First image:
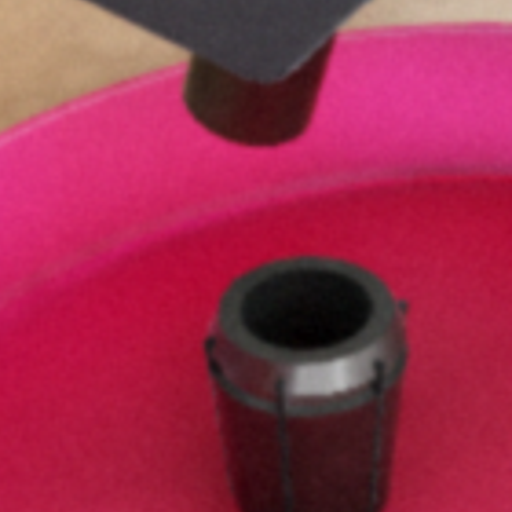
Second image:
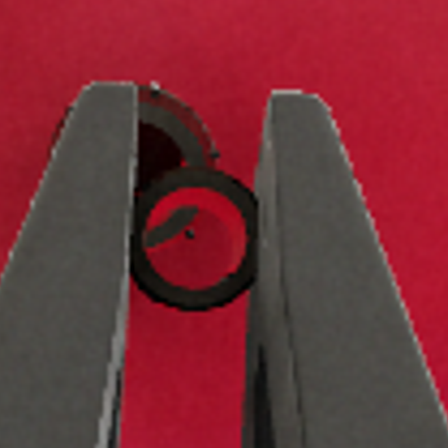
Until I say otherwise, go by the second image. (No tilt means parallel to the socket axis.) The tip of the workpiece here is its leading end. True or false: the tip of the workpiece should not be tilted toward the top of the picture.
False

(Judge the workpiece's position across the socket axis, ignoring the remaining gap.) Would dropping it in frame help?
No

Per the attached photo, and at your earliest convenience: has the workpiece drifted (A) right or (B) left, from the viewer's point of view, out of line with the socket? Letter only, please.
A

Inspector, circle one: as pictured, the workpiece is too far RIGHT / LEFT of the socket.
Right
